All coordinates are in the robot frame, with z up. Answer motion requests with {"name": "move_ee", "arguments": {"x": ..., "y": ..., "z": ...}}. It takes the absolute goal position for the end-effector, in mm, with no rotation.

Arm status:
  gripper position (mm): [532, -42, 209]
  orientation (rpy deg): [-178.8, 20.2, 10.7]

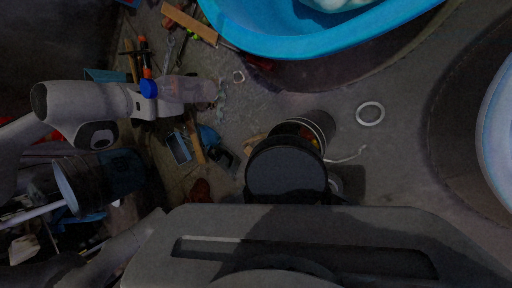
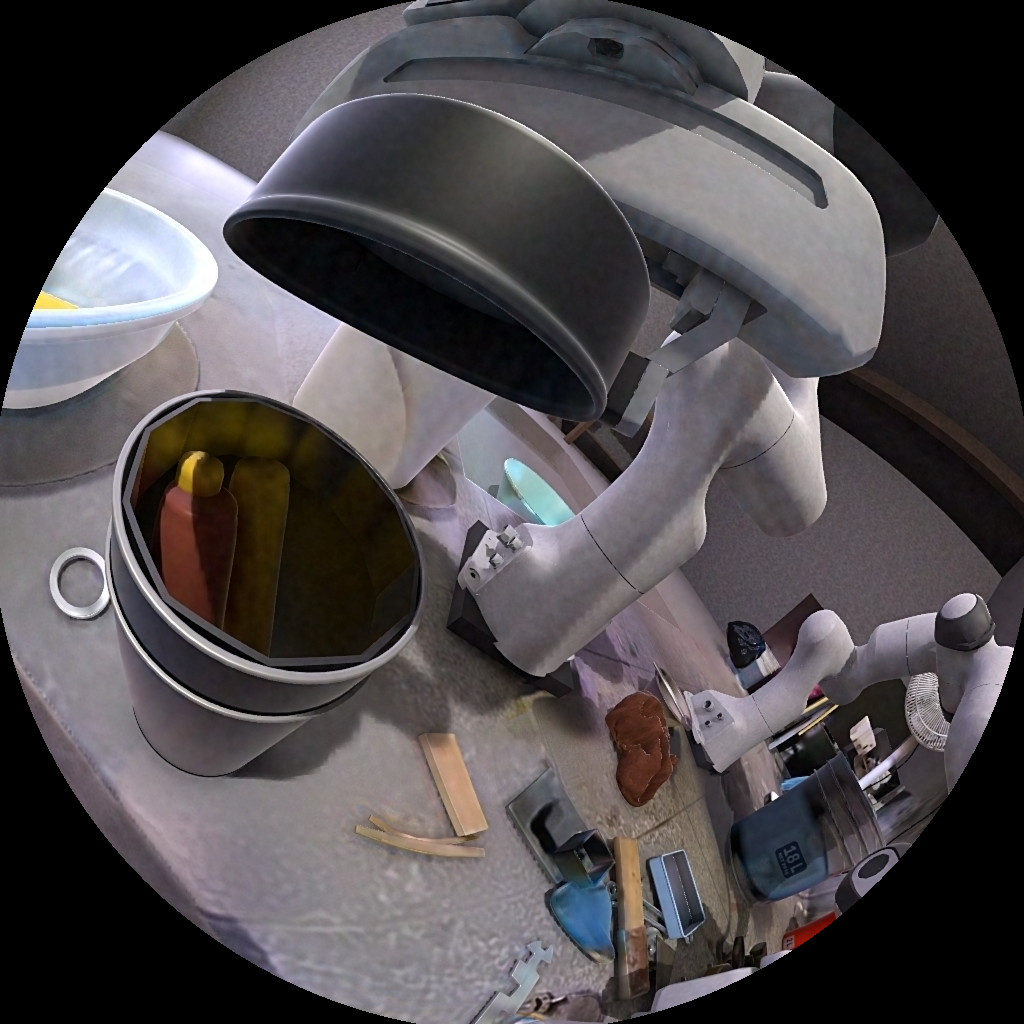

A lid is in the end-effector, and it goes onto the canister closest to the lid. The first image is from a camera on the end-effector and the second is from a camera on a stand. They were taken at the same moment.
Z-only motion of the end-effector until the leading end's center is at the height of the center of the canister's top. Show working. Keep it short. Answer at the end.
Now at [532, -42, 209]
Move by [0, 0, -42]
x: 532 + 0 = 532
y: -42 + 0 = -42
z: 209 - 42 = 167
So: {"name": "move_ee", "arguments": {"x": 532, "y": -42, "z": 167}}
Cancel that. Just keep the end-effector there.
{"name": "move_ee", "arguments": {"x": 532, "y": -42, "z": 209}}
